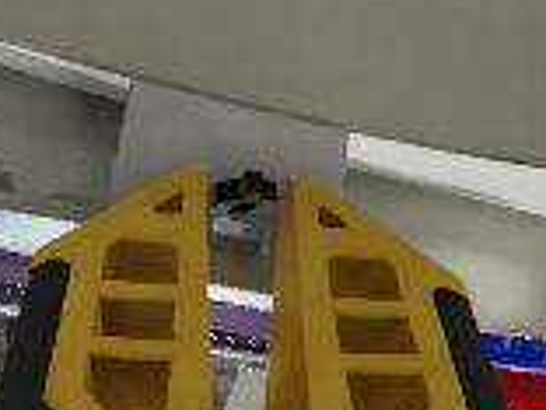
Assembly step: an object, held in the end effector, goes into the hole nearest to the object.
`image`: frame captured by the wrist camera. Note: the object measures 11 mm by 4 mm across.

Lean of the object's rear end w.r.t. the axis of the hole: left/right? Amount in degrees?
0°
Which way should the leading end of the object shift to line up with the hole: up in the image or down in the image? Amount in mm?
Down, 3.2 mm
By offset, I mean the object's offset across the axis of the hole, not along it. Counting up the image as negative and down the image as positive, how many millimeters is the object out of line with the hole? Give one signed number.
-3.2 mm
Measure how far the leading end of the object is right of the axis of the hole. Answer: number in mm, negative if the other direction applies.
-3.4
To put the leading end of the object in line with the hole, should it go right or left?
Right
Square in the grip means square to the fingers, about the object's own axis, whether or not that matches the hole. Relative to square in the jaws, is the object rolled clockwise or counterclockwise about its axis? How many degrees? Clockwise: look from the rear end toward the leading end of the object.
Counterclockwise, 7°
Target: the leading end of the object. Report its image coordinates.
(232, 211)
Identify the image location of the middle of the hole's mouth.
(242, 236)
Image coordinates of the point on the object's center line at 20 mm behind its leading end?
(250, 186)
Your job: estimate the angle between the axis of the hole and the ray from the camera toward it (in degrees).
14°
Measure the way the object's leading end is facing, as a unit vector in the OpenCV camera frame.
[-0.18, 0.40, 0.90]
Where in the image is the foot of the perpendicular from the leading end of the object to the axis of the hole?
(249, 228)
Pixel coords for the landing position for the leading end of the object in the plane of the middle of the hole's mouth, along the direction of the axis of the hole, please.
(225, 220)
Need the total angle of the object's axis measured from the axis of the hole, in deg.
1°
